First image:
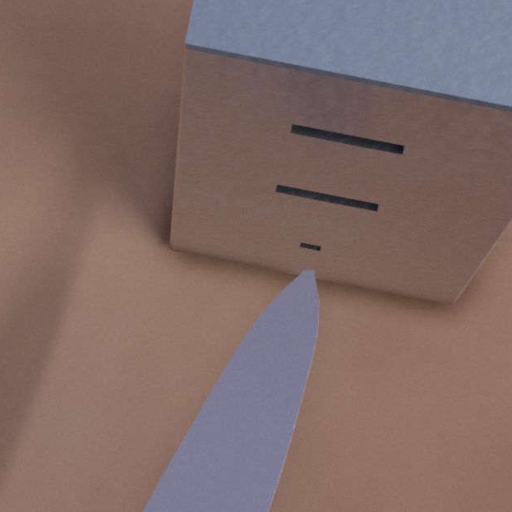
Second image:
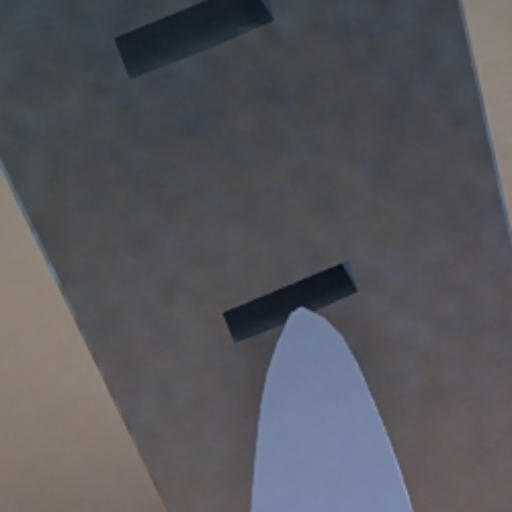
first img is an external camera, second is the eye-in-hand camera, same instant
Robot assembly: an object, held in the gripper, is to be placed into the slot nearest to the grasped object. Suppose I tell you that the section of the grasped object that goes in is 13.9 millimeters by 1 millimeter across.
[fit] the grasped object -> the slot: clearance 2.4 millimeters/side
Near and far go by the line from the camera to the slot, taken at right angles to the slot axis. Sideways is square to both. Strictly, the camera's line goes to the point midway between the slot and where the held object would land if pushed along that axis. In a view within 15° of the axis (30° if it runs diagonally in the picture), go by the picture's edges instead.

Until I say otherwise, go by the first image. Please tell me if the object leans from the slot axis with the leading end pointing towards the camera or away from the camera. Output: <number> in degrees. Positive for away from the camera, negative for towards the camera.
+3
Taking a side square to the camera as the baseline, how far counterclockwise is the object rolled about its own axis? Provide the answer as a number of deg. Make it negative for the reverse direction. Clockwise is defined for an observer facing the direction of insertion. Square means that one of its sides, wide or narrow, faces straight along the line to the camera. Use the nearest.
+10
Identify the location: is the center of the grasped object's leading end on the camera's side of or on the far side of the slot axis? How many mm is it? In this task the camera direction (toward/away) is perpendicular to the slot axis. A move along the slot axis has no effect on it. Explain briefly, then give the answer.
The first image: leading end at (311, 270), slot at (327, 198)
The second image: leading end at (299, 310), slot at (291, 302)
Let g be the gap along the axis, d the offset away from the first image's camera, and s the offset to the right in the first image
s ≈ -0.5 mm
In the first image it looks 12.8 mm out along the axis: 0.97 g + 0.24 d = 12.8
In the second image it looks 1.3 mm out along the axis: 0.6 g + 0.8 d + 0.07 s = 1.3
Solving: g = 15.7 mm, d = -10.1 mm
Answer: 10.1 mm to the camera's side
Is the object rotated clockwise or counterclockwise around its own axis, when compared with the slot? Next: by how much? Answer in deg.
9 degrees counterclockwise
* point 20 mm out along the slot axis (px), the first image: (307, 306)
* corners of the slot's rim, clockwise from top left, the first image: (277, 184), (380, 204), (377, 211), (275, 191)
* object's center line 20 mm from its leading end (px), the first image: (267, 374)
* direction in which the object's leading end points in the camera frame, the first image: [0.39, -0.89, 0.25]
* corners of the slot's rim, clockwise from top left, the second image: (222, 313), (348, 260), (358, 292), (234, 344)
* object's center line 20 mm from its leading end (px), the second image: (312, 408)
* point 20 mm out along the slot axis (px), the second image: (336, 386)
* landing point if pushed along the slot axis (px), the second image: (265, 247)
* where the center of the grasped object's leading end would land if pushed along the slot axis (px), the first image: (327, 184)
